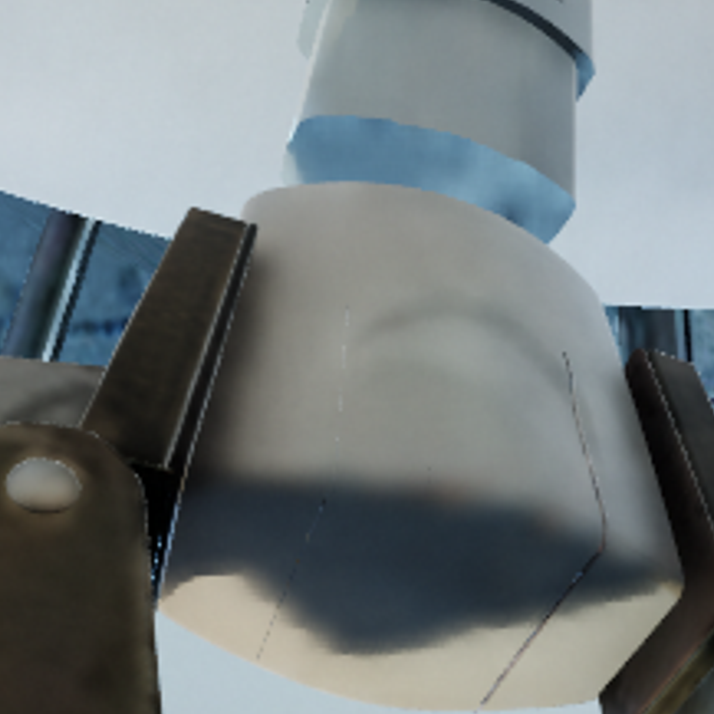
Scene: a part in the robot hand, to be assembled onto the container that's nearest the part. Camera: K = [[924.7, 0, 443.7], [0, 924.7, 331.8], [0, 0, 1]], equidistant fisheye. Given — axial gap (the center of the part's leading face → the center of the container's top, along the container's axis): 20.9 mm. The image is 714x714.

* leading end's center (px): (410, 305)
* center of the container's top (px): (426, 193)
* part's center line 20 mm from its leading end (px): (410, 414)
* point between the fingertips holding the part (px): (423, 357)
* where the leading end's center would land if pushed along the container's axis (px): (428, 169)
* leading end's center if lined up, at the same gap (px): (409, 326)
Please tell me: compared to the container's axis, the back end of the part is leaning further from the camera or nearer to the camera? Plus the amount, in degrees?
26° nearer
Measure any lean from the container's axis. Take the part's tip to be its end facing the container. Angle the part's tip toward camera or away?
toward
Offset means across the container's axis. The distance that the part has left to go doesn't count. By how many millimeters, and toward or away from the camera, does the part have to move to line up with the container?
5 mm away from the camera.
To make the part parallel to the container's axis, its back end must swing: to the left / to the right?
left
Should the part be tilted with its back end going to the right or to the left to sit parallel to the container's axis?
left
